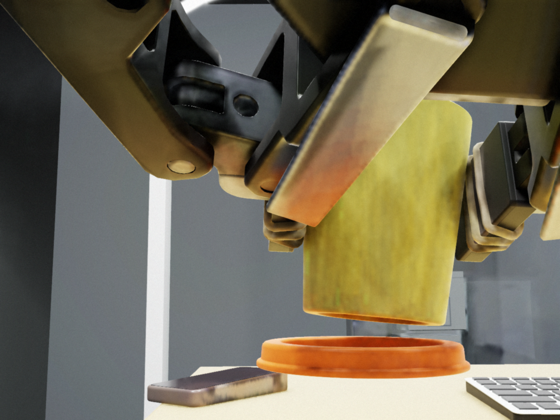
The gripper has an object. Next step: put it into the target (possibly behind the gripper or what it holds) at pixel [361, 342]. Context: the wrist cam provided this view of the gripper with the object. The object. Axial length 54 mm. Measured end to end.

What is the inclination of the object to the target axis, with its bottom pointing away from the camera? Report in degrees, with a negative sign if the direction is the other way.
-4

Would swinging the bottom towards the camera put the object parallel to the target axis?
no

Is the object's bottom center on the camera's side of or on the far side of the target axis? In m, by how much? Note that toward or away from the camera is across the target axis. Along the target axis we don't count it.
Unclear from this view: probably between 0.008 m to the camera's side and 0.009 m to the far side. I'd look again from closer, or from another side.

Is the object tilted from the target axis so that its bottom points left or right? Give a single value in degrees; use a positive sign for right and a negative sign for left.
-6
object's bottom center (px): (372, 319)
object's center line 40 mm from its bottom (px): (383, 169)
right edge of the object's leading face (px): (444, 326)
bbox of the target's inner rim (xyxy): [283, 337, 442, 347]
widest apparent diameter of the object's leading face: 144 px
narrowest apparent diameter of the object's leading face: 6 px
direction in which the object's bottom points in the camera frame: [-0.10, 0.97, -0.20]
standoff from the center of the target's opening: 0.006 m
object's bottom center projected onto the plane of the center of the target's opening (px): (373, 341)
